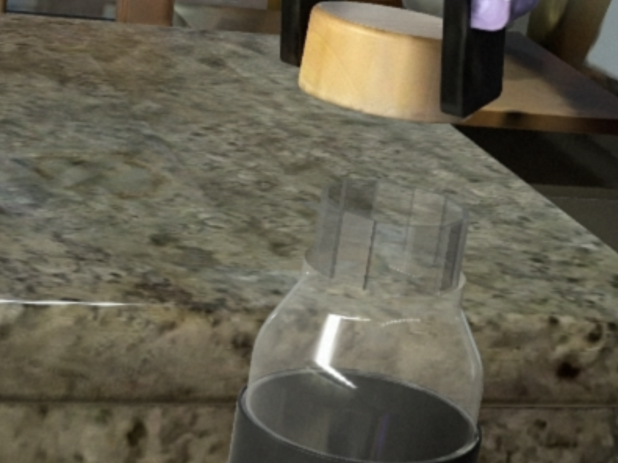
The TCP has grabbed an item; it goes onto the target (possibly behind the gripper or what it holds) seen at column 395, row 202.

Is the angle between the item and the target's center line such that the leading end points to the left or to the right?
left
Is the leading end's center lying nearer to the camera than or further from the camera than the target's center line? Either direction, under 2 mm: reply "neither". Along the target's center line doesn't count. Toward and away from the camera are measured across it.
further
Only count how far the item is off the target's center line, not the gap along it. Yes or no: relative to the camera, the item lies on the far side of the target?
Yes
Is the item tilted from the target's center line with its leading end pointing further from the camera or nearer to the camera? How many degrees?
nearer, 3 deg
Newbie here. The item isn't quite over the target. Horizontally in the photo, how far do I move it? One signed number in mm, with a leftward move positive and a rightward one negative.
-7.7 mm
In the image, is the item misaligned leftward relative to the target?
Yes
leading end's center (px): (384, 101)
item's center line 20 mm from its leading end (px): (398, 31)
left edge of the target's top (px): (320, 190)
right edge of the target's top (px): (471, 215)
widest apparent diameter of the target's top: 151 px
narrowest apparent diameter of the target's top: 42 px
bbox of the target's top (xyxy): [321, 179, 470, 227]
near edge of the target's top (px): (392, 224)
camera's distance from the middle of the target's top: 59.0 cm
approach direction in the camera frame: [-0.17, 0.95, 0.28]
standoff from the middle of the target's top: 0.0277 m
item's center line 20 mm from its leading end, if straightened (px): (396, 31)
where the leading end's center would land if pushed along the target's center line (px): (369, 194)
